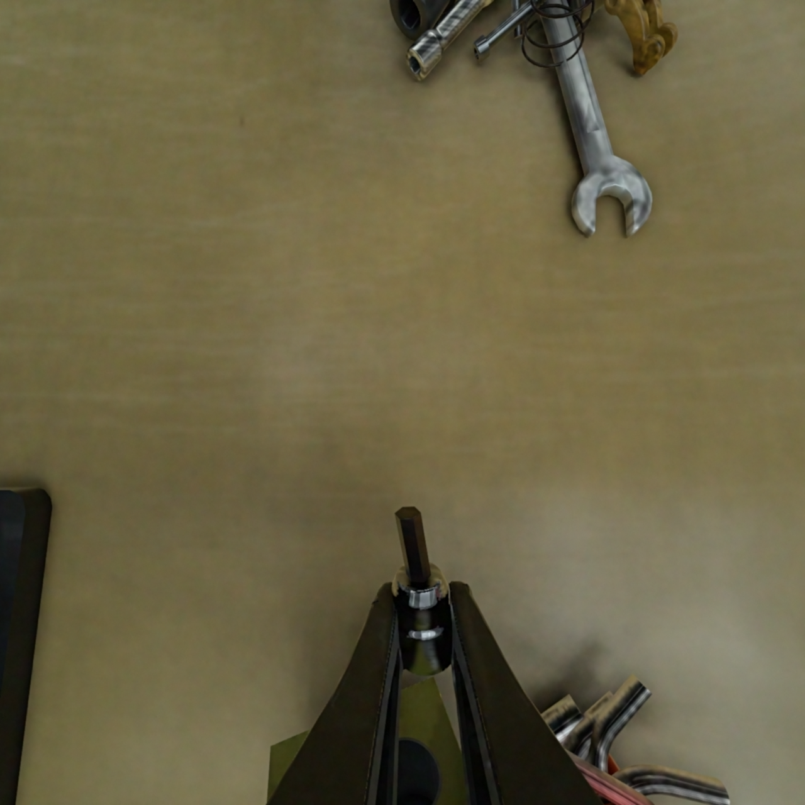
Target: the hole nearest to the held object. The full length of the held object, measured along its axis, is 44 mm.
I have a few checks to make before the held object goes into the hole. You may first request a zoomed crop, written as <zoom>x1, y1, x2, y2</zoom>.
<zoom>170, 315, 660, 805</zoom>
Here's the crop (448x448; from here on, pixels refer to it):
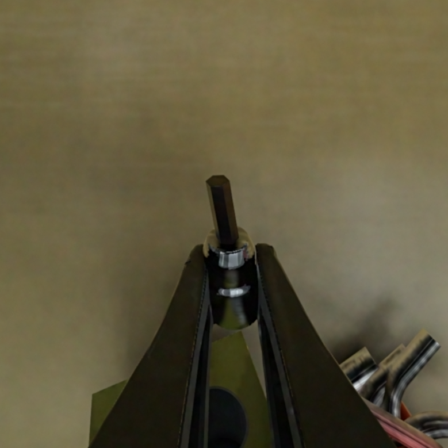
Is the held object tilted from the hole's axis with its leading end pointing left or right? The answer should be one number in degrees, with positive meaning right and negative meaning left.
-1
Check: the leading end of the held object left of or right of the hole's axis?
right
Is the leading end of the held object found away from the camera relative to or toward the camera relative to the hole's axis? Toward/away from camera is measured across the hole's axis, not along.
away
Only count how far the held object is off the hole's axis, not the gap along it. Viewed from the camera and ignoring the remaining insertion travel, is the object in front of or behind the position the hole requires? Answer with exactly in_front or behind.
behind
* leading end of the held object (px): (233, 305)
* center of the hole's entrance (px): (216, 420)
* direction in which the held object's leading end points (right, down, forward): [0.10, 0.95, 0.29]
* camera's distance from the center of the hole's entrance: 13.2 cm
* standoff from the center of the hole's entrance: 29.0 mm
